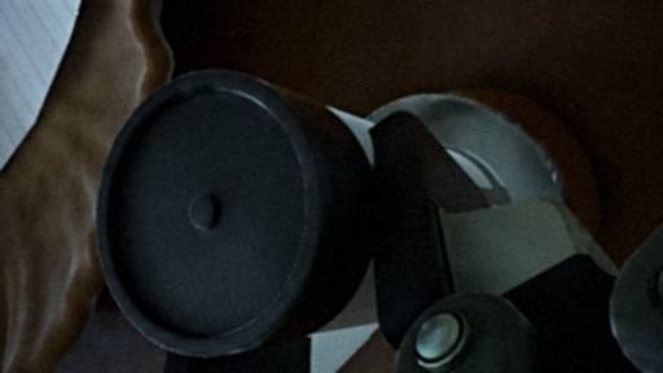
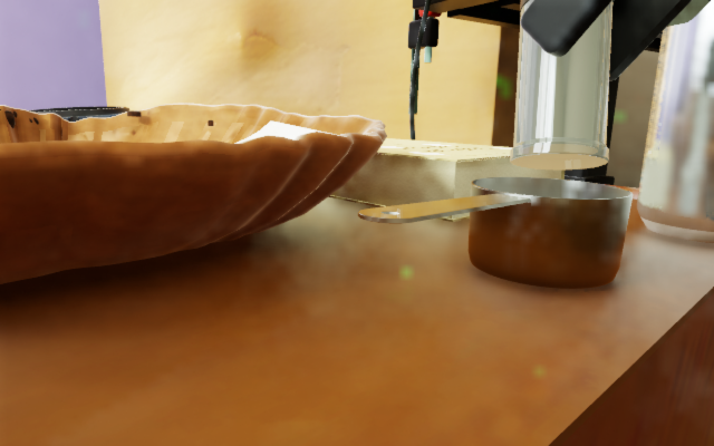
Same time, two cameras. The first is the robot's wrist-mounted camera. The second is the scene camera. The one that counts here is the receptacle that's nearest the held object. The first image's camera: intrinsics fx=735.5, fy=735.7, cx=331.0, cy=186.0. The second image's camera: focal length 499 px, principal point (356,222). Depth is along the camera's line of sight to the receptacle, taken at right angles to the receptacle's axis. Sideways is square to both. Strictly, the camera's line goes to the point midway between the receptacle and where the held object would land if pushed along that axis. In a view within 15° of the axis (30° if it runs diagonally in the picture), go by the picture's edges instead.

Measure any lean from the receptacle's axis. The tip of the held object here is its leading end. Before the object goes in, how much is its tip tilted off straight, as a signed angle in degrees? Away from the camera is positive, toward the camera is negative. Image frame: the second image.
-15.0°

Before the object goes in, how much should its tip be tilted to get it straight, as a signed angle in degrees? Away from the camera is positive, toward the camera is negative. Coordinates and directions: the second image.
+15.0°

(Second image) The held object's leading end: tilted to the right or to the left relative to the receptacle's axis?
right

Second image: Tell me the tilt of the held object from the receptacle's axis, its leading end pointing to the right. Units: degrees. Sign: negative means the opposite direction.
3.1

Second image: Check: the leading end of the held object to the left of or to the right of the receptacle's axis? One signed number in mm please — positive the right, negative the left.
2.4

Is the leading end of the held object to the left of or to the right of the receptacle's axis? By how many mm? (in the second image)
right, 2.4 mm

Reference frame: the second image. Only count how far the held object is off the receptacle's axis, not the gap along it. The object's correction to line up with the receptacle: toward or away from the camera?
Toward
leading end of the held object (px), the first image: (432,230)
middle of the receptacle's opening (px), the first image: (435,227)
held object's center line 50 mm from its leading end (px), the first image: (294,219)
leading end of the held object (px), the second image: (557,162)
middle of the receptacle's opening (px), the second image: (547,186)
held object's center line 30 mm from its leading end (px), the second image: (561,80)
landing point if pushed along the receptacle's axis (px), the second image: (554,186)
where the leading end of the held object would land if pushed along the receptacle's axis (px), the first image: (450,220)

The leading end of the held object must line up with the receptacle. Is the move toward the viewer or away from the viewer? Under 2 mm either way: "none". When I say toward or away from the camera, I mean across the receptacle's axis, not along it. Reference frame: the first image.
away
